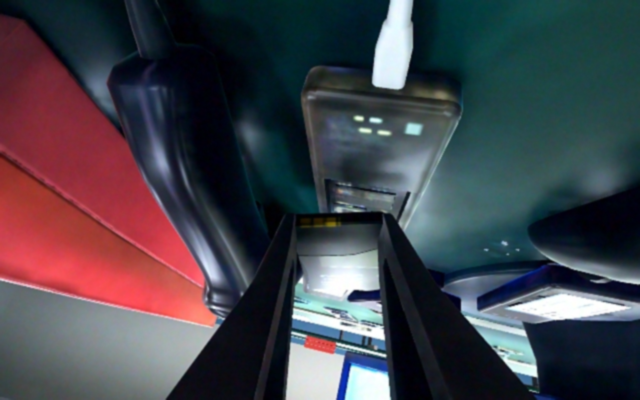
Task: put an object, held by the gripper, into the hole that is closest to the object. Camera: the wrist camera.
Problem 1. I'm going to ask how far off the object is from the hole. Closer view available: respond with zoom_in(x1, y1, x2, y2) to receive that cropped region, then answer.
zoom_in(220, 80, 430, 290)
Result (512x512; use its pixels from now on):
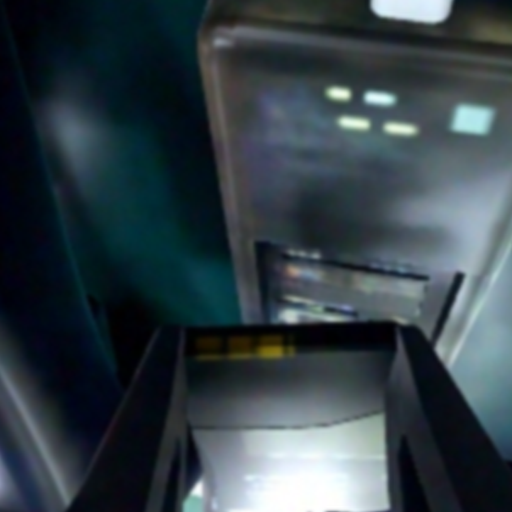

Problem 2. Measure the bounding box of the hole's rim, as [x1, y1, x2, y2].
[252, 239, 468, 387]

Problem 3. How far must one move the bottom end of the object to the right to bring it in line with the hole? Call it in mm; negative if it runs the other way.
7.8

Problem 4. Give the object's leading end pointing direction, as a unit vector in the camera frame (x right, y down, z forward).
[0.02, -0.78, 0.63]

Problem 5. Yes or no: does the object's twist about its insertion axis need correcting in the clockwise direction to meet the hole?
Yes

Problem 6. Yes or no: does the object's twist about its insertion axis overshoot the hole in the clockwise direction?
No

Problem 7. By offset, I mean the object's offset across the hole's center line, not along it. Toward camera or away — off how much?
11.9 mm toward the camera.

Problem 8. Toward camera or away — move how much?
11.9 mm away from the camera.

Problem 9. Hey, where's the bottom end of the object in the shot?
(290, 409)

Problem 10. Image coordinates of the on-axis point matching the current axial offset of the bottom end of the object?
(328, 437)

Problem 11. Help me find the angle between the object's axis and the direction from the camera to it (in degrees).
60.5

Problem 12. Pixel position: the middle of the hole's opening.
(348, 324)

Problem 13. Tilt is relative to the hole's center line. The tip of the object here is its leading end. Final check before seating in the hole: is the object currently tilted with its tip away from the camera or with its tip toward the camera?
It is tilted with its tip 12.2° away from the camera.

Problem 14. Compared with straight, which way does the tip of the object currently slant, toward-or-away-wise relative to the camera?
Away from the camera

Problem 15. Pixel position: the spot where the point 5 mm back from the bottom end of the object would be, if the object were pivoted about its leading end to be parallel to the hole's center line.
(284, 436)

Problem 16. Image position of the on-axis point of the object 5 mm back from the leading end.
(290, 435)

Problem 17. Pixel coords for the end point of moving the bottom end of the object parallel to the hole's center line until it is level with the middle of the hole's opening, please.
(313, 290)

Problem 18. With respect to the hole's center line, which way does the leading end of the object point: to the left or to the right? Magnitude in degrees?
11.4 degrees left

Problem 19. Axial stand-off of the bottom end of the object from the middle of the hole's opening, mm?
24.0 mm

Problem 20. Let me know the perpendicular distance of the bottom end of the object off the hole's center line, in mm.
14.3
